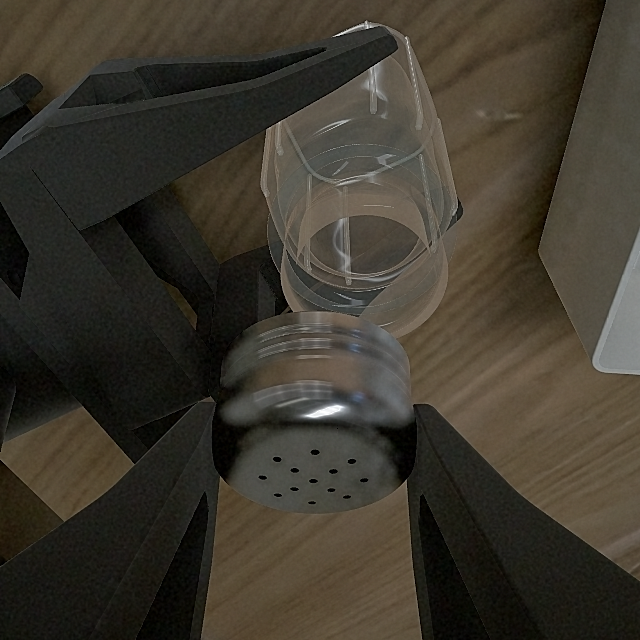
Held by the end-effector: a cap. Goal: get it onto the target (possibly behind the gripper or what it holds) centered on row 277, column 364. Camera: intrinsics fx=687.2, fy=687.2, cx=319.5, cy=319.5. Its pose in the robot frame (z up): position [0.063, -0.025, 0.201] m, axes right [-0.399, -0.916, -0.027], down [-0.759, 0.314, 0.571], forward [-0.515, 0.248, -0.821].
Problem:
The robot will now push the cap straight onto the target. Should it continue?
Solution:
No. Swing the cap's back end 13 deg to the near side, pivoting on its leading end. Move the cap 8.5 mm right and 13.4 mm to the near side. Then guide it straight on.
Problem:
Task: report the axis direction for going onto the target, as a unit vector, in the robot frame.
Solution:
[0.00, 0.00, -1.00]
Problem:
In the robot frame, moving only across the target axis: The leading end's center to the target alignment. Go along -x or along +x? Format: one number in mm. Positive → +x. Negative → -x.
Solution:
9.1
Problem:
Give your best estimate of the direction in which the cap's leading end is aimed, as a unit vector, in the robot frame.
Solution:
[0.22, -0.08, -0.97]
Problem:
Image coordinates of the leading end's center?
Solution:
(315, 373)
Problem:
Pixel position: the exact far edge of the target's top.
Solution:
(362, 345)
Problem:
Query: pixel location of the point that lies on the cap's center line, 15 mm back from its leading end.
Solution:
(314, 446)
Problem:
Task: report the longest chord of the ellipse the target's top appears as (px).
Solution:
167
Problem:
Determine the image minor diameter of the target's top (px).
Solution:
141
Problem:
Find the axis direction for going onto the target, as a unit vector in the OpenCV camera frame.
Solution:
[0.03, -0.57, 0.82]
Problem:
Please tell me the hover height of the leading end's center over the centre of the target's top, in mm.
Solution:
10.7
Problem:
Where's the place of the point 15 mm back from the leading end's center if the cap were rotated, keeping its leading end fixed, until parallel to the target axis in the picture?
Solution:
(312, 433)
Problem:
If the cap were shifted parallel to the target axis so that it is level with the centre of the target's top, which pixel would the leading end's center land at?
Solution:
(317, 338)
